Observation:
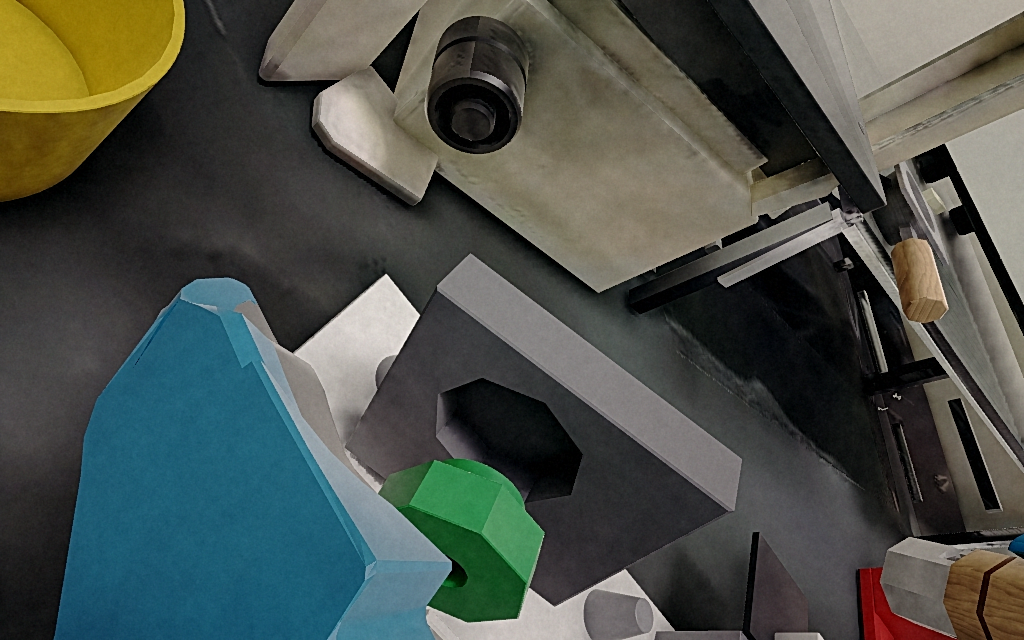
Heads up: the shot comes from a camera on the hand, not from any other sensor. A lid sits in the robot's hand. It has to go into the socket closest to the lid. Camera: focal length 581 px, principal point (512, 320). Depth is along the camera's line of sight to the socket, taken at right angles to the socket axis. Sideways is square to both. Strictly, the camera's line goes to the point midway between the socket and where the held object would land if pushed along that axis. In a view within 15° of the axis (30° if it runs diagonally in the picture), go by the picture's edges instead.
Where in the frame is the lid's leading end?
(476, 494)

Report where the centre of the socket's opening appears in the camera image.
(504, 444)

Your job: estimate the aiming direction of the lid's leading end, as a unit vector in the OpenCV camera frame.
[0.33, -0.55, 0.77]

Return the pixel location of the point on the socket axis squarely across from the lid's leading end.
(474, 494)

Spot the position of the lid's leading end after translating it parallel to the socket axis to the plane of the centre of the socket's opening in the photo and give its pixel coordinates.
(506, 444)

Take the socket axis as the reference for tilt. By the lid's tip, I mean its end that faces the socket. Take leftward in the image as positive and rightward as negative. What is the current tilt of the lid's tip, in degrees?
4°

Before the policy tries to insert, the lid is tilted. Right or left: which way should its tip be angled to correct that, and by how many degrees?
Right, 4 degrees

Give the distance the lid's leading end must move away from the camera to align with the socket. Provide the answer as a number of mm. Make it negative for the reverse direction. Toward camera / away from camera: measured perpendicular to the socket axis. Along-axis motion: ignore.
0.5

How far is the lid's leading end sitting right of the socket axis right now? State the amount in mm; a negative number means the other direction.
0.4
